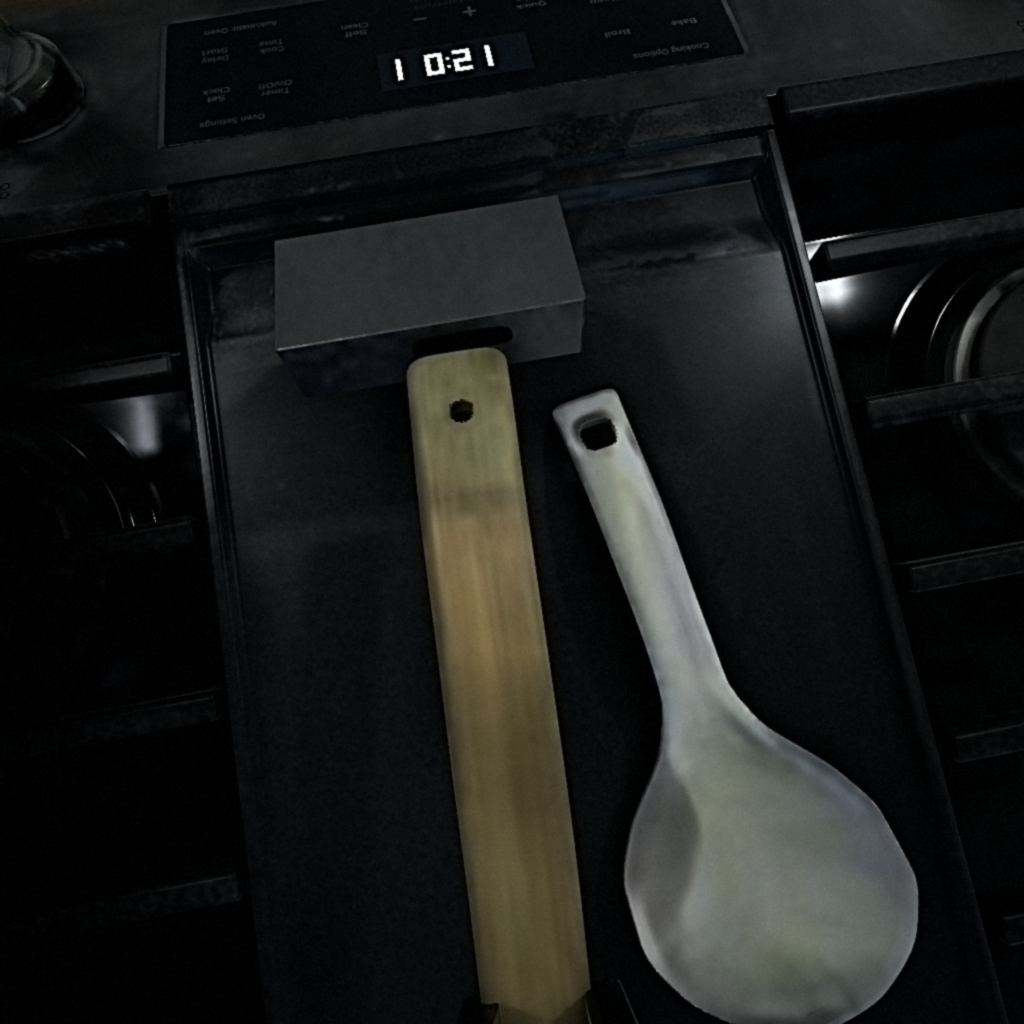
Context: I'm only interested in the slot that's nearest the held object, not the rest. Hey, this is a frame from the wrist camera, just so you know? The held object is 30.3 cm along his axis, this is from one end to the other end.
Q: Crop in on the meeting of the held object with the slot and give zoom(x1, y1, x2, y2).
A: zoom(190, 270, 680, 760)
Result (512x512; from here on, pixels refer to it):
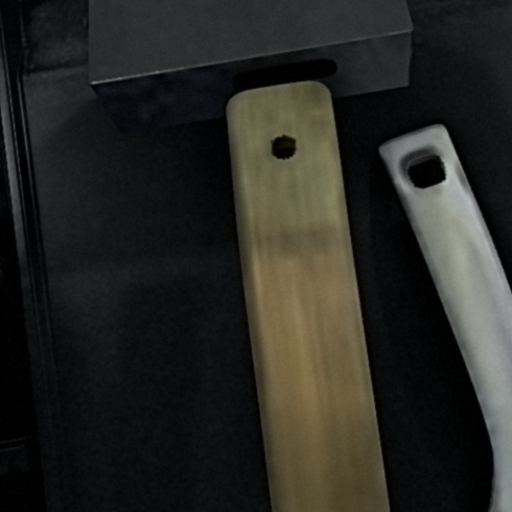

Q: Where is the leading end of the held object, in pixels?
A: [277, 91]

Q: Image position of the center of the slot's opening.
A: [284, 74]

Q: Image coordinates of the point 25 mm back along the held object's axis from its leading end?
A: [289, 179]

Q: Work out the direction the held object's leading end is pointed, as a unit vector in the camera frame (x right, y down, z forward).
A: [-0.15, -0.92, 0.35]

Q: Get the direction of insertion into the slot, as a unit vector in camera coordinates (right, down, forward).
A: [-0.16, -0.90, 0.41]

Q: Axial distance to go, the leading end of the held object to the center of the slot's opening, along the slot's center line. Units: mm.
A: 7.0 mm

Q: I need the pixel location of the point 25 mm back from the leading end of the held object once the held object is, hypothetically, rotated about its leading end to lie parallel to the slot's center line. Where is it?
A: [290, 176]

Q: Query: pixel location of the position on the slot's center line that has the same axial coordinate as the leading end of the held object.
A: [287, 96]

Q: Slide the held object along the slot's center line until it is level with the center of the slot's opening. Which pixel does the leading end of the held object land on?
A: [273, 69]

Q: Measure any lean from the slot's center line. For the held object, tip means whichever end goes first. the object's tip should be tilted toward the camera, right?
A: no

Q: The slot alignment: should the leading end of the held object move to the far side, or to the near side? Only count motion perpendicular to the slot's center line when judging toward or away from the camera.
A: Far side

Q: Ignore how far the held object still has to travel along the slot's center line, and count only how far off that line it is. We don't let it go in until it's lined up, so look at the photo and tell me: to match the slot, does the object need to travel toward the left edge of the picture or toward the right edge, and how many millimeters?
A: Toward the right edge, 2.4 mm

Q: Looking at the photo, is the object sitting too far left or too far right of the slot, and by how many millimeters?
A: Too far left, 2.4 mm
